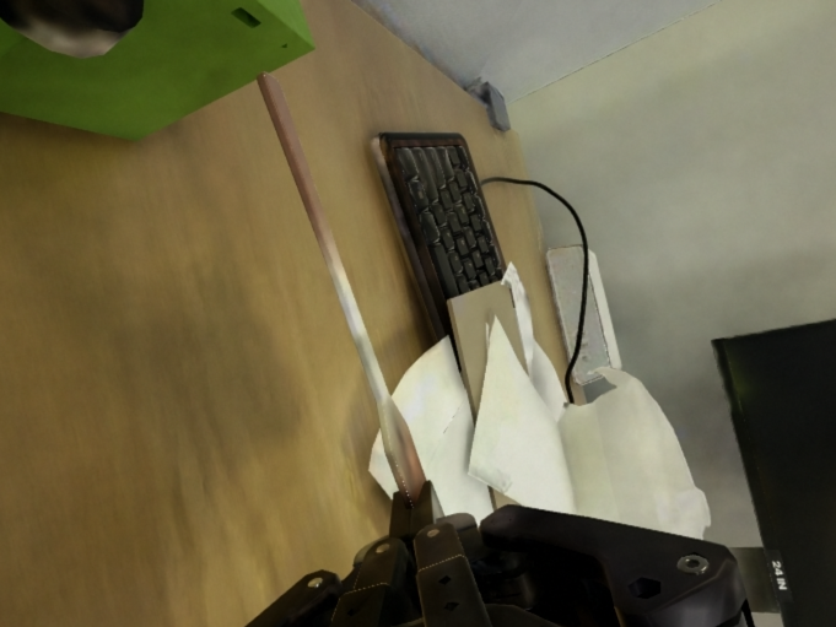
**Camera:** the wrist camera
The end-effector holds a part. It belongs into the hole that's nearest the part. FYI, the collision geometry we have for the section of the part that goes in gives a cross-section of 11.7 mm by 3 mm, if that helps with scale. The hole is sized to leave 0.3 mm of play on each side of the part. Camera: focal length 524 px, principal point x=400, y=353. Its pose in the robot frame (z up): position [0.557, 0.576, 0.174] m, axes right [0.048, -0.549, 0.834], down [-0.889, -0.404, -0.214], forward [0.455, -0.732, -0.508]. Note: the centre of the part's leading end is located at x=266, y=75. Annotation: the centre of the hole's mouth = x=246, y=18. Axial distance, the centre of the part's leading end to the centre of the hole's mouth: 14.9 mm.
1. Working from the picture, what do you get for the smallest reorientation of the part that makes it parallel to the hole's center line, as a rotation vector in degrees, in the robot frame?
[0, 0, 0]

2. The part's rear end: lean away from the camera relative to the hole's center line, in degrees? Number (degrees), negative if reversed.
0.6

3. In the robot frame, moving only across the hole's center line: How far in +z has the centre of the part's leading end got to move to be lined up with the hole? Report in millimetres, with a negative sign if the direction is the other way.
2

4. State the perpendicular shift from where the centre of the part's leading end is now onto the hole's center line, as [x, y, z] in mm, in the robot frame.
[-1.7, 2.0, 2.0]

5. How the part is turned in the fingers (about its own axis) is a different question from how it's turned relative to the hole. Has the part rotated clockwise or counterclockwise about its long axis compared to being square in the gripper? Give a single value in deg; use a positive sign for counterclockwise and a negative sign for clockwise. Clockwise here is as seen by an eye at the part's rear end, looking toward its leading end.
11.6

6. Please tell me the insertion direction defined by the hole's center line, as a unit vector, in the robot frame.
[0.75, 0.66, 0.00]

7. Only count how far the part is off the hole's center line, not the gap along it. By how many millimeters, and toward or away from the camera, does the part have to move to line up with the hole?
3 mm toward the camera.

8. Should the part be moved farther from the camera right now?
No

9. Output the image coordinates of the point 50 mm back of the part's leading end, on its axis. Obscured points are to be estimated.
x=325, y=238

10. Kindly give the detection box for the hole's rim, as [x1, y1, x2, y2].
[231, 7, 260, 28]

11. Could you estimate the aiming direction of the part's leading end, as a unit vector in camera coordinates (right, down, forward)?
[-0.33, -0.93, -0.15]

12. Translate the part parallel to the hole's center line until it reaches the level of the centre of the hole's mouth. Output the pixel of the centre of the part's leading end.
x=247, y=24
